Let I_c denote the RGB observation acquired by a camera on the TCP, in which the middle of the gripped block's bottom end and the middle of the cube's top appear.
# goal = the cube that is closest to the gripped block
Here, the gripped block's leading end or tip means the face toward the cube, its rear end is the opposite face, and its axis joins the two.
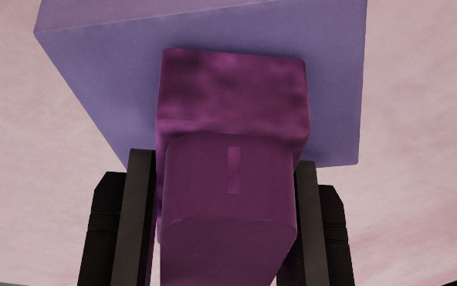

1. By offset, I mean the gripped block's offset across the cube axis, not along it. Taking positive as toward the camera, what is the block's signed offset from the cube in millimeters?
-7 mm
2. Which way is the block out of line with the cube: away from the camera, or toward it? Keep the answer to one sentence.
It is out of line away from the camera.
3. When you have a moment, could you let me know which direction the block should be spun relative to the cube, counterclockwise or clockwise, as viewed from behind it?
Counterclockwise
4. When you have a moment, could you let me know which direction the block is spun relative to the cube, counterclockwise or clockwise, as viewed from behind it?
Clockwise
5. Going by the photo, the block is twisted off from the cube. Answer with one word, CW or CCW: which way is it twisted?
CW
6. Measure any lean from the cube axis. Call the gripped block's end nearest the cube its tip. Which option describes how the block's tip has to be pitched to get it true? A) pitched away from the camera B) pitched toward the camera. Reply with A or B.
B
